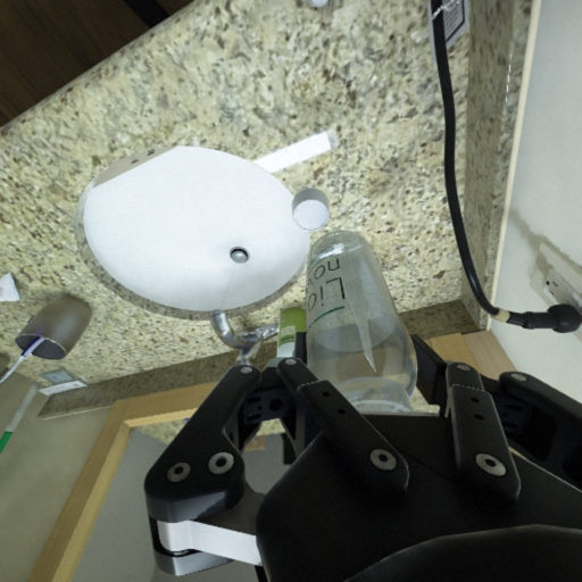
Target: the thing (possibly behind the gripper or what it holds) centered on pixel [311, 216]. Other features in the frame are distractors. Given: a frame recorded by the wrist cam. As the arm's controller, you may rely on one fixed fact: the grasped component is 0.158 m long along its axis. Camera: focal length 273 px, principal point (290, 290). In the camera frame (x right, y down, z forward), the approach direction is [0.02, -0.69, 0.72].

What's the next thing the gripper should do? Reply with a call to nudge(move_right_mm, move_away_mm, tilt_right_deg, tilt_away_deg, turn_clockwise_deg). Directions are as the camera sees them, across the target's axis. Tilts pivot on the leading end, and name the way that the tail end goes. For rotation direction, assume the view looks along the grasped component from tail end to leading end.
nudge(-20.1, -23.7, 0, 6, 0)

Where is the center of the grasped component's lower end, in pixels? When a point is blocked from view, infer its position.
(339, 257)

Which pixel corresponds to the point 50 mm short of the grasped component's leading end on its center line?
(346, 294)

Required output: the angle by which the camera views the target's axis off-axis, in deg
29°

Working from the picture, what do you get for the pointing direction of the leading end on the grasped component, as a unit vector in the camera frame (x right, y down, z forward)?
[0.04, -0.62, 0.78]

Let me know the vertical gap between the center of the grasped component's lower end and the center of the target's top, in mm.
37 mm

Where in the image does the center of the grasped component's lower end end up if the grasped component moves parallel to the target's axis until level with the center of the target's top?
(335, 234)

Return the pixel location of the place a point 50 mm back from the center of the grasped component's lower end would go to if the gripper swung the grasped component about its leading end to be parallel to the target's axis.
(346, 299)
